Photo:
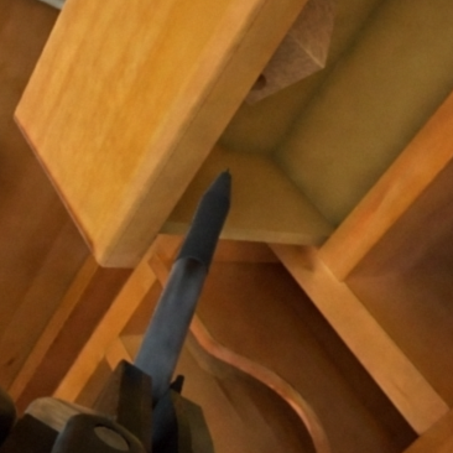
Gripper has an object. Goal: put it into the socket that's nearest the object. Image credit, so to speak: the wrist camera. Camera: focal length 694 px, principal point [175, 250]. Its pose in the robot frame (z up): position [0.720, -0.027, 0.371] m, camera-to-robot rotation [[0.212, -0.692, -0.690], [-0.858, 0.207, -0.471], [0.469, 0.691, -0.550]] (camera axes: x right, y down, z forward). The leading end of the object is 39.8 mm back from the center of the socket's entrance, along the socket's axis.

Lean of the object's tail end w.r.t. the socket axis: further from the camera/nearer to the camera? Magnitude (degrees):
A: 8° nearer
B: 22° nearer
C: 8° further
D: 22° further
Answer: B
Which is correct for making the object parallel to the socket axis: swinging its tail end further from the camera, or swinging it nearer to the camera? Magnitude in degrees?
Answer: 22° further
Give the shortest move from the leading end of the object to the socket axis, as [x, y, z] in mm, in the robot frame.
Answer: [-3.4, -1.1, -0.6]
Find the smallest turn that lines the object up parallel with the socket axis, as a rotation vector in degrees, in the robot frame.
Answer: [3, -16, 15]
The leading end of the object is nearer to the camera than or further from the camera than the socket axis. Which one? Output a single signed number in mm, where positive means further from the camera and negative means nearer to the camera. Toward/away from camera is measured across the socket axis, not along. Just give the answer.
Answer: -3.6
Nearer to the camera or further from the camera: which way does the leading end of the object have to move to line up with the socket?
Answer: Further
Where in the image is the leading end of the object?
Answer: [228, 168]
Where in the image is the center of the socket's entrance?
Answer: [252, 80]
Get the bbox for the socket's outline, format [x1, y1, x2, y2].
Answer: [238, 70, 266, 91]
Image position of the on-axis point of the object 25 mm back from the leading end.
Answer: [212, 214]
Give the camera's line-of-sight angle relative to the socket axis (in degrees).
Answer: 48
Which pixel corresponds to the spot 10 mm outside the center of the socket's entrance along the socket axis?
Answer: [246, 103]
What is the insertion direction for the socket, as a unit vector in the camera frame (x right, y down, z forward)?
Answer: [0.25, -0.85, 0.46]
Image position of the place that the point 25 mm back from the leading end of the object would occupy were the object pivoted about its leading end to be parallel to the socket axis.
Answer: [210, 237]
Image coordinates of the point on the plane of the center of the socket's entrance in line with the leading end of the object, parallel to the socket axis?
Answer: [253, 73]
